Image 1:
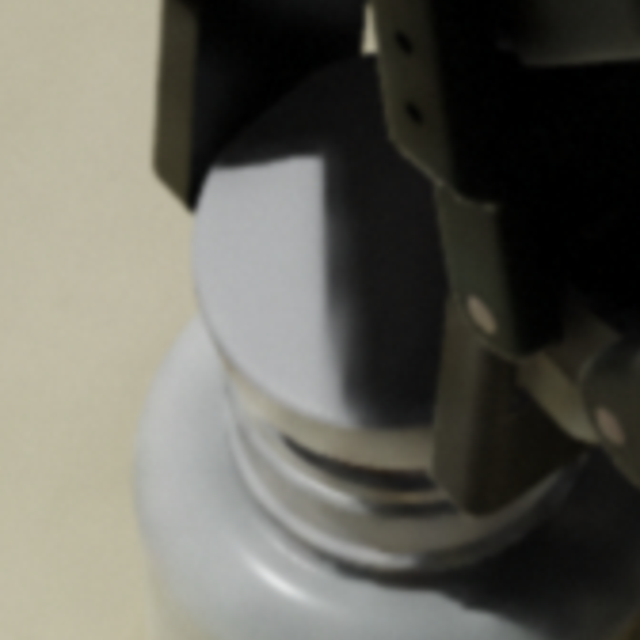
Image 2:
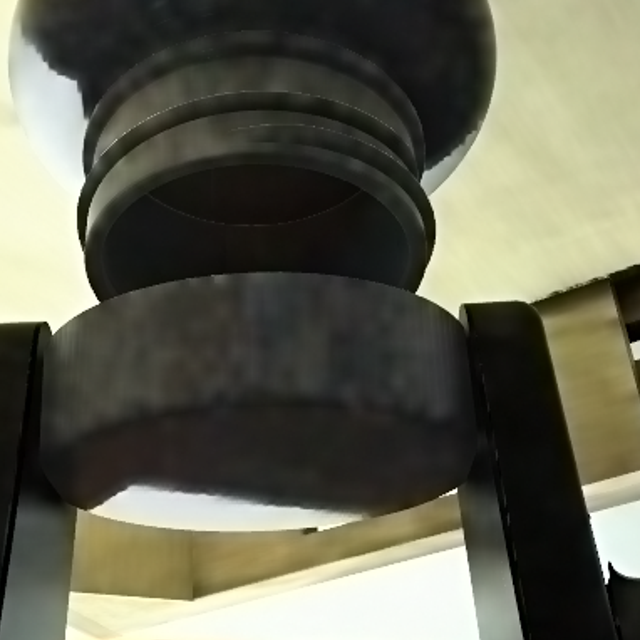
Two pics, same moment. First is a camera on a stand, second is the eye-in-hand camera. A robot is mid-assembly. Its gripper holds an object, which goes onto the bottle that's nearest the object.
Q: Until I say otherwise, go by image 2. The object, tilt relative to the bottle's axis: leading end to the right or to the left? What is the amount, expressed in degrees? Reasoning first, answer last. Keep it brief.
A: Leading end at (256, 364)
10 mm back along its center line: (260, 466)
If it were straight, that would be at (258, 457)
The difference has a component of 2.2 px to the right
At about 11.0 px/mm, that's 2.2 / 11.0 = 0.2 mm
Its back end leans asin(0.2 / 10) = 1° that way, so its leading end points to the left
So: Left, 1°

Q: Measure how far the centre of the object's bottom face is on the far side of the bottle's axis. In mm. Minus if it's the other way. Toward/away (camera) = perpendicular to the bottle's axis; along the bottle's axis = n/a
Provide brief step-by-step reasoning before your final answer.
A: Image 2: leading end at (256, 364), bottle at (255, 270)
Image 1: leading end at (411, 278), bottle at (408, 337)
Let g be the gap along the axis, d the offset away from image 2's camera, and s the offset to the right in image 2
s ≈ -0.1 mm
In image 2 it looks 9.0 mm out along the axis: 0.79 g + 0.62 d = 9.0
In image 1 it looks 5.9 mm out along the axis: 0.49 g - 0.52 d - 0.7 s = 5.9
Solving: g = 11.6 mm, d = -0.3 mm
So: -0.3

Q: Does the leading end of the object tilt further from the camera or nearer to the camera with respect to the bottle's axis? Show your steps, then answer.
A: If it were straight, the object would be seen about 56° from end-on
It's seen about 68° from end-on
Its back end leans 68 - 56 = 12° further from the camera, so its leading end points nearer to the camera
So: Nearer

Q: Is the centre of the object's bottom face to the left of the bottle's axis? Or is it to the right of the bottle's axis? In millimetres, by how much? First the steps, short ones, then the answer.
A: Leading end at (256, 364), bottle at (255, 270)
Gap along the axis ≈ 11.6 mm
Pushed straight on, it lands at (254, 269)
Its miss has a component of 0.7 px to the left
Scale that way ≈ 9.79 px/mm
Offset = 0.7 / 9.79 = 0.1 mm
So: Left, 0.1 mm
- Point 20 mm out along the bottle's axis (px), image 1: (409, 237)
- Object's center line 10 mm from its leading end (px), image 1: (395, 240)
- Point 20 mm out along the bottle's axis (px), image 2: (258, 443)
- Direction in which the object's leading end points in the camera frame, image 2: [-0.03, -0.88, 0.48]
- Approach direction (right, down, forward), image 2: [-0.01, -0.76, 0.65]
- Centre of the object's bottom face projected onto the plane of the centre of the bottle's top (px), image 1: (410, 335)

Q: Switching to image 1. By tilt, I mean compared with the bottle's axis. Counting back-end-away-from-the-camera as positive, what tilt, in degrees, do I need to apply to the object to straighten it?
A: 8 degrees
